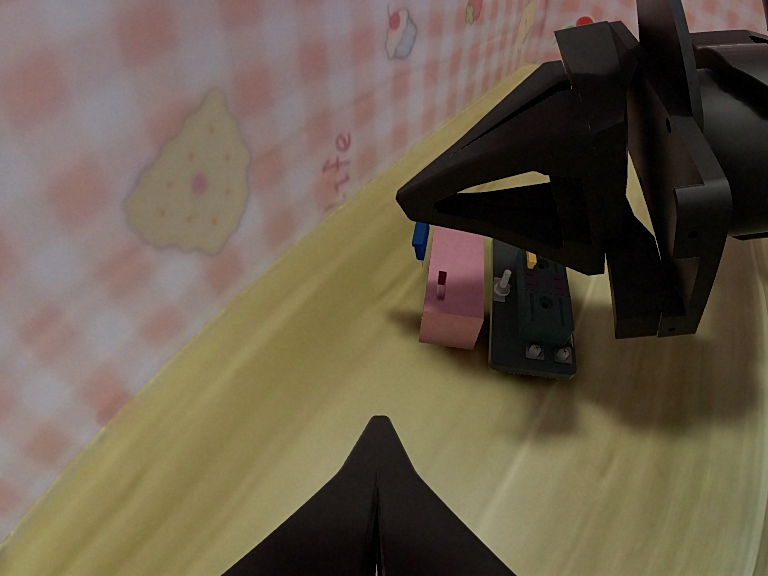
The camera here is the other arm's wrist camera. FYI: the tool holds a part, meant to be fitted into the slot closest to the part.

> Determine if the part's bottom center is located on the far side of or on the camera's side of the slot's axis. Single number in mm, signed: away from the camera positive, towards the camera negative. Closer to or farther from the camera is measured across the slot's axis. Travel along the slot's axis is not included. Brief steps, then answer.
Bottom at (425, 254), slot at (441, 285)
Gap along the axis ≈ 27.3 mm
Pushed straight in, it lands at (420, 293)
Its miss has a component of 12.2 px towards the camera
Scale that way ≈ 1.56 px/mm
Offset = 12.2 / 1.56 = 7.8 mm
Answer: -7.8
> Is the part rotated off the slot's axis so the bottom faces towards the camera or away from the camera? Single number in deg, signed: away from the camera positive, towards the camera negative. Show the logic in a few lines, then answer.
Bottom at (425, 254)
10 mm back along its center line: (422, 239)
If it were straight, that would be at (427, 237)
The difference has a component of 2.1 px towards the camera
At about 1.64 px/mm, that's 2.1 / 1.64 = 1.3 mm
Its tail end leans asin(1.3 / 10) = 7° that way, so its bottom points away from the camera
Answer: +7
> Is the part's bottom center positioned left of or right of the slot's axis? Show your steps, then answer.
Bottom at (425, 254), slot at (441, 285)
Gap along the axis ≈ 27.3 mm
Pushed straight in, it lands at (420, 293)
Its miss has a component of 19.7 px left
Scale that way ≈ 2.03 px/mm
Offset = 19.7 / 2.03 = 9.7 mm
Answer: left
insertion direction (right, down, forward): [-0.01, 0.64, 0.77]
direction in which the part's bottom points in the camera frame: [0.19, 0.55, 0.81]
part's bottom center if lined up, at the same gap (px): (449, 245)
